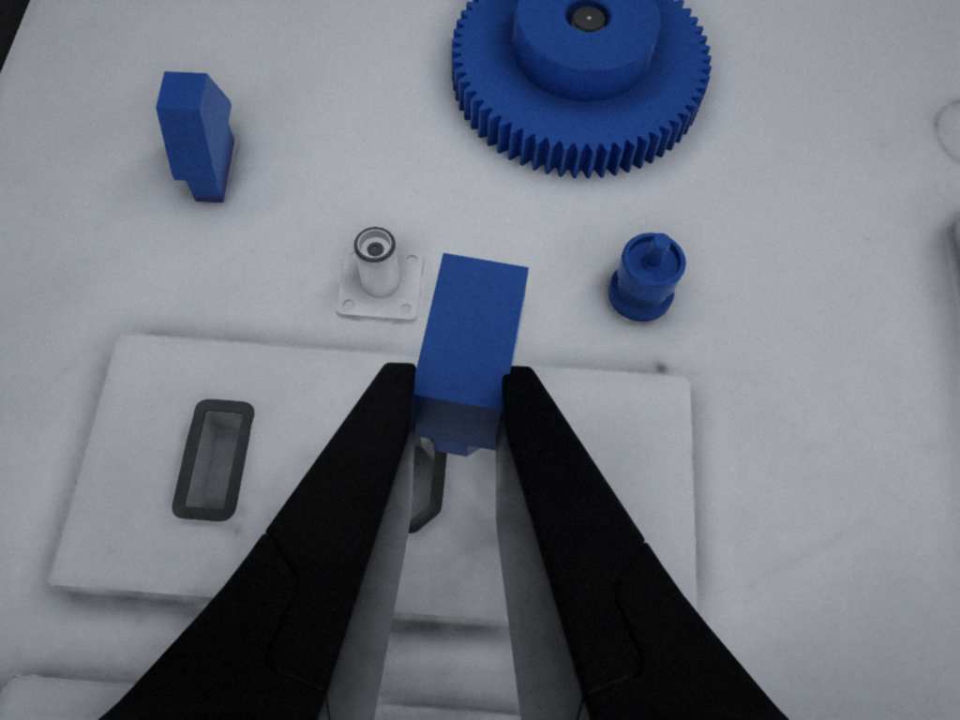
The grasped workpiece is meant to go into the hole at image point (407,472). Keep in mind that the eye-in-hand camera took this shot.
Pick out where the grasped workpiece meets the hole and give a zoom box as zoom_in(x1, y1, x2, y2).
zoom_in(290, 270, 600, 580)
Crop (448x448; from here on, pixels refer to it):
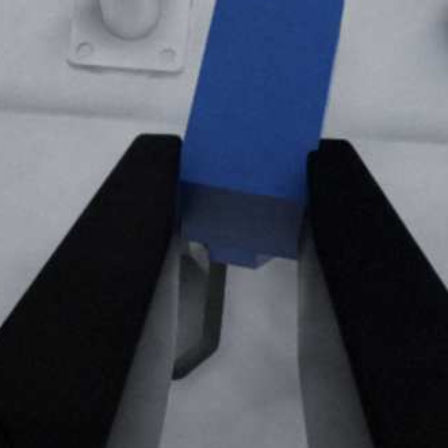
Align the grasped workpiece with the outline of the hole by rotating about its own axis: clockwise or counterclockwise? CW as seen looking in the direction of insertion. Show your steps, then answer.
Across its leading end, its midline runs from (224, 185) to (294, 198)
Matched to the hole, that would run from (223, 189) to (294, 194)
So it's rolled about 8° clockwise
So: Counterclockwise
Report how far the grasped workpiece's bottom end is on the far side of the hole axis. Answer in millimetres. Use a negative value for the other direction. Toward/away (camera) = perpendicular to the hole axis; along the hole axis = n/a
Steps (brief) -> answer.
Leading end at (259, 191), hole at (169, 292)
Gap along the axis ≈ 28.7 mm
Pushed straight in, it lands at (256, 272)
Its miss has a component of 13.3 px farther from the camera
Scale that way ≈ 7.28 px/mm
Offset = 13.3 / 7.28 = 1.8 mm
So: 1.8
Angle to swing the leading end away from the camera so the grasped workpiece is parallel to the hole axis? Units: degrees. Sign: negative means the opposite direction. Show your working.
If it were straight, the grasped workpiece would be seen about 22° from end-on
It's seen about 21° from end-on
Its tail end leans 22 - 21 = 1° closer to the camera, so its leading end points farther from the camera
So: -1
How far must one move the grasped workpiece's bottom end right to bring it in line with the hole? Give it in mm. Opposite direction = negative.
-11.6
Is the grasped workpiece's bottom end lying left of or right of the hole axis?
Right
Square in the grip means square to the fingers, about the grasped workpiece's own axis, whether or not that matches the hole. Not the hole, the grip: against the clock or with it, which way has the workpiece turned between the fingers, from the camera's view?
with
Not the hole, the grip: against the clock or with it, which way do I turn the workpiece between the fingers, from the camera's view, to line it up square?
against
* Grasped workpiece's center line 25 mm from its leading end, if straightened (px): (263, 91)
